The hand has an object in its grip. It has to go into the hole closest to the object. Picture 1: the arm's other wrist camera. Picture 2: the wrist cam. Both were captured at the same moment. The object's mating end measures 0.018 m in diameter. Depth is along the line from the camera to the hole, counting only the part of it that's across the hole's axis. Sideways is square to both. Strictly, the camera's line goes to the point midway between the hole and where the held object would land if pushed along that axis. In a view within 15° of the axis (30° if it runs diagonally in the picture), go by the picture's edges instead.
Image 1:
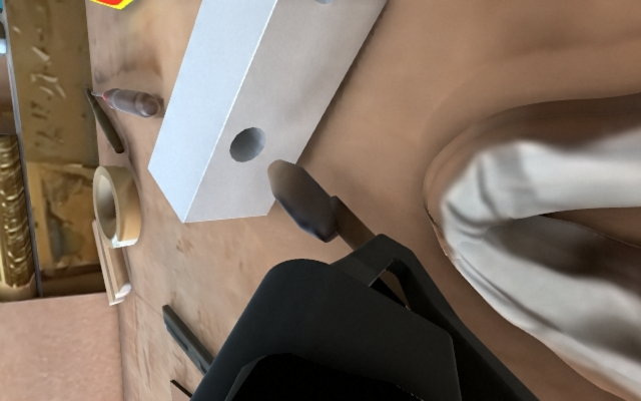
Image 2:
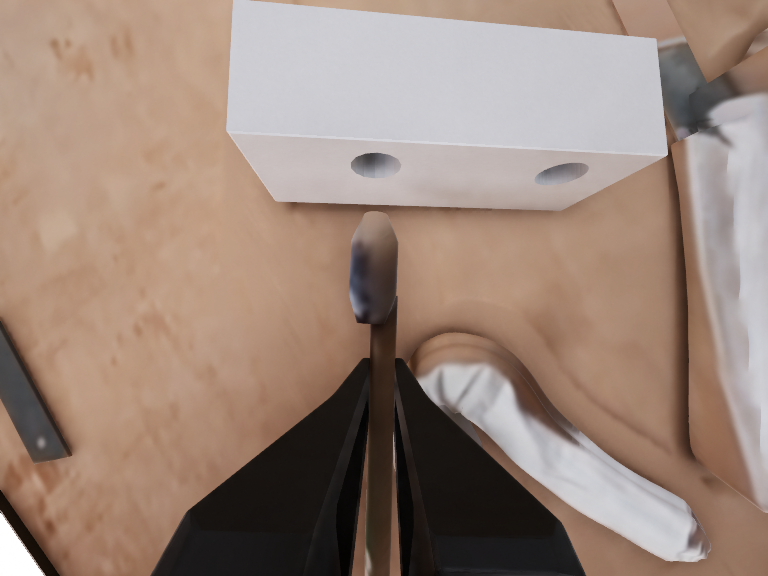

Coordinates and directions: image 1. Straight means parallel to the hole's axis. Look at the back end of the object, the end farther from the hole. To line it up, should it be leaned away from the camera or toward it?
Toward it
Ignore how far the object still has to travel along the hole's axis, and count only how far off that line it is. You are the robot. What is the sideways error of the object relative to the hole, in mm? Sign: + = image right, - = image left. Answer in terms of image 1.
+2.0 mm
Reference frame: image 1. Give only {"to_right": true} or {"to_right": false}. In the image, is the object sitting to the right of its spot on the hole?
{"to_right": true}
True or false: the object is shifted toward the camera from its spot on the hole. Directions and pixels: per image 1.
False
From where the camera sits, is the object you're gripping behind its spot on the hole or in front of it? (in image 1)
Behind
